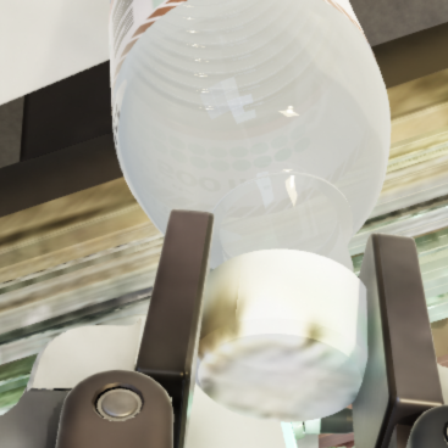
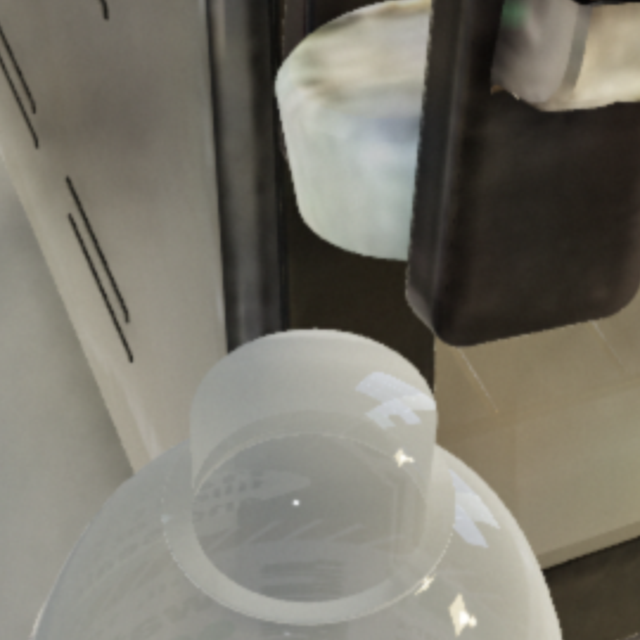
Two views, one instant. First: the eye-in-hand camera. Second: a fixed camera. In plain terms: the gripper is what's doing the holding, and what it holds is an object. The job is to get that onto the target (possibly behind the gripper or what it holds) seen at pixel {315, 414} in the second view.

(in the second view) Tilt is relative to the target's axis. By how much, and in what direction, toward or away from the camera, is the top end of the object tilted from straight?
8° away from the camera
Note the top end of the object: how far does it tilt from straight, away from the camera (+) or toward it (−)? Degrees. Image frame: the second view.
8°
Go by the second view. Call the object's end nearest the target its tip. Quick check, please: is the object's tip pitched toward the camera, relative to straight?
Yes
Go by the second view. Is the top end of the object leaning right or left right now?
Left
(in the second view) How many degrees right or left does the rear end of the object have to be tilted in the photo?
11° right.
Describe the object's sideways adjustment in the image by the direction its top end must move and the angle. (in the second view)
Right, 11°
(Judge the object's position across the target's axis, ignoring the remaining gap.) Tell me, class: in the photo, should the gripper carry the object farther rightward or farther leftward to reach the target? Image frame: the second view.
It should carry it farther leftward.
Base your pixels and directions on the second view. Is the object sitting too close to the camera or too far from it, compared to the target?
Too far
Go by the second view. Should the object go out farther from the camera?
No
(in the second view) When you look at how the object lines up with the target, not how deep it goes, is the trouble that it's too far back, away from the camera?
Yes
